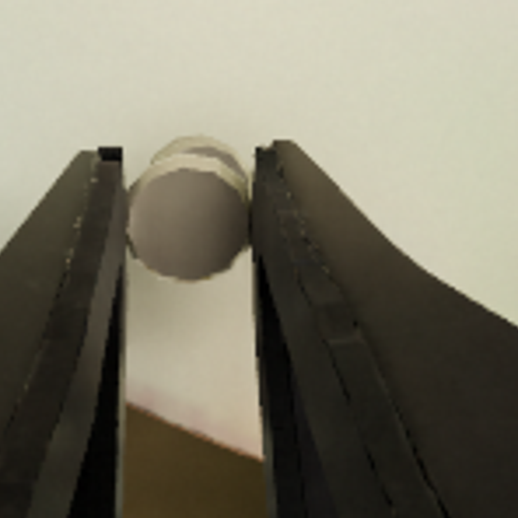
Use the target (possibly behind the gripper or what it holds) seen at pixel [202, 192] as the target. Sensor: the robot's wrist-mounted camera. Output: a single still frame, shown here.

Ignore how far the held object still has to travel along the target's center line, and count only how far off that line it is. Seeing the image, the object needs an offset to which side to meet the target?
The right

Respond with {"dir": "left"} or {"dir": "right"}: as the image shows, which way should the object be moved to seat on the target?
{"dir": "right"}
